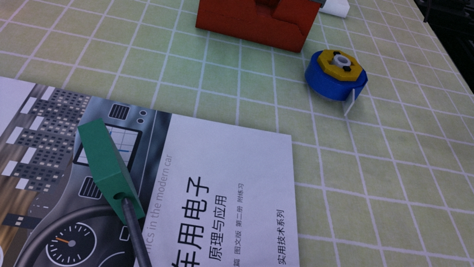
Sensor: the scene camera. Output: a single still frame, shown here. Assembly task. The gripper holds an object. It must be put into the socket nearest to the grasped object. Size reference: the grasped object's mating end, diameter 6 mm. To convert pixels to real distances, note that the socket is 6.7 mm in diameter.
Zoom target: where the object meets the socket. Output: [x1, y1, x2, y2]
[80, 167, 180, 267]
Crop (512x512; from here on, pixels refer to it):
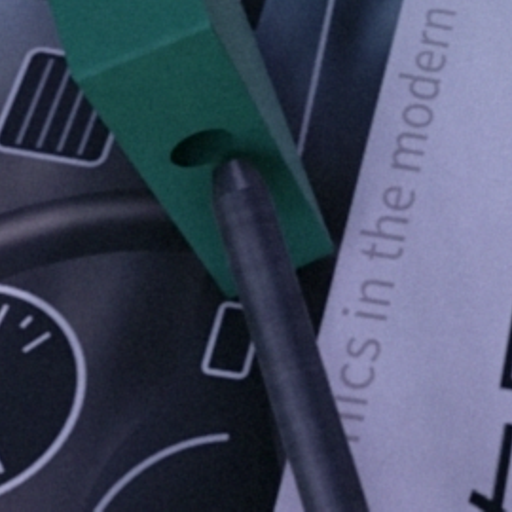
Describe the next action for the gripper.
Swing the object's back end 14 degrees to the near side, pivoting on its leading end. Shift the object 2 mm left and 2 mm to the near side. Then guide it straight in.
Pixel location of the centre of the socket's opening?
[202, 148]
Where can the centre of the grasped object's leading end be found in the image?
[230, 166]
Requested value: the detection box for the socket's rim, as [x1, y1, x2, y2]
[170, 128, 234, 167]
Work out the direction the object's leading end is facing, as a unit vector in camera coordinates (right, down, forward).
[-0.39, -0.86, 0.34]
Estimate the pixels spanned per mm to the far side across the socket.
4.8
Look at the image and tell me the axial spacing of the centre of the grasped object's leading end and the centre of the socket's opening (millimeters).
2 mm
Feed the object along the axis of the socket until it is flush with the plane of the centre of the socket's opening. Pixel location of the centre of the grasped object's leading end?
[225, 150]
